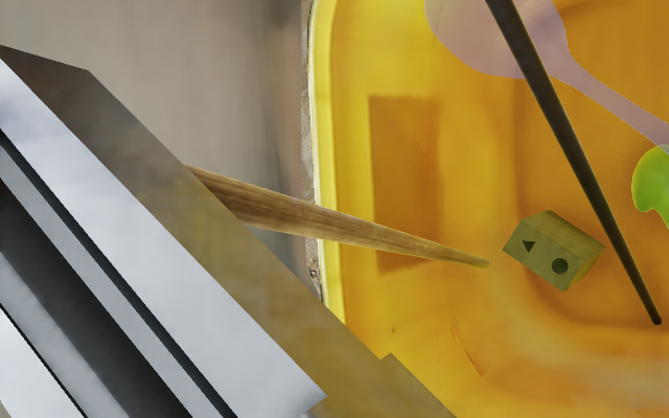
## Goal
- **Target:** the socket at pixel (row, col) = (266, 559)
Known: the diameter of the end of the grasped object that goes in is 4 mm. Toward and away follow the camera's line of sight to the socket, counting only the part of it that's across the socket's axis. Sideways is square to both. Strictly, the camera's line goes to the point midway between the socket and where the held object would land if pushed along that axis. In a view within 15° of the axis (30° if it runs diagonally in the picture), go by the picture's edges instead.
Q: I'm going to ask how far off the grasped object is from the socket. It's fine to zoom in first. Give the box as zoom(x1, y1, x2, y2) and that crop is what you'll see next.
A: zoom(360, 150, 570, 360)
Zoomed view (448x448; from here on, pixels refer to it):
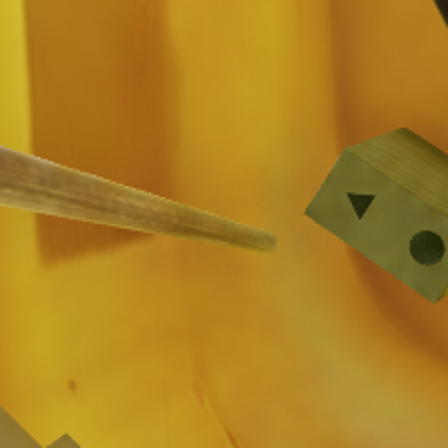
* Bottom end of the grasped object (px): [268, 243]
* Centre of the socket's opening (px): [427, 248]
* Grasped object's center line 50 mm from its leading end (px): [172, 219]
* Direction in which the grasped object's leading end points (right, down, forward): [0.42, 0.13, 0.90]
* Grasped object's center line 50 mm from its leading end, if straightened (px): [144, 301]
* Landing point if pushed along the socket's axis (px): [302, 227]
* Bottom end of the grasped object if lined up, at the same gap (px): [399, 265]
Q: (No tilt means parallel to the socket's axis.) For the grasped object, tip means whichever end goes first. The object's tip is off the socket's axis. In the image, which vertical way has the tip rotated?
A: Down
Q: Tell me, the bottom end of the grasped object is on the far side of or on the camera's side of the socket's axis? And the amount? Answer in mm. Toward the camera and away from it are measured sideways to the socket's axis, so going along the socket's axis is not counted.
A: Far side, 16.2 mm
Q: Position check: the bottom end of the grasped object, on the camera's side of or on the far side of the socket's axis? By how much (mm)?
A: Far side, 16.2 mm
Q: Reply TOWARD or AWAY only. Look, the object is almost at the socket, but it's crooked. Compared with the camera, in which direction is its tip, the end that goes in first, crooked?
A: AWAY
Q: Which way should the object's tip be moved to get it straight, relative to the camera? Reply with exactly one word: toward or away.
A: toward
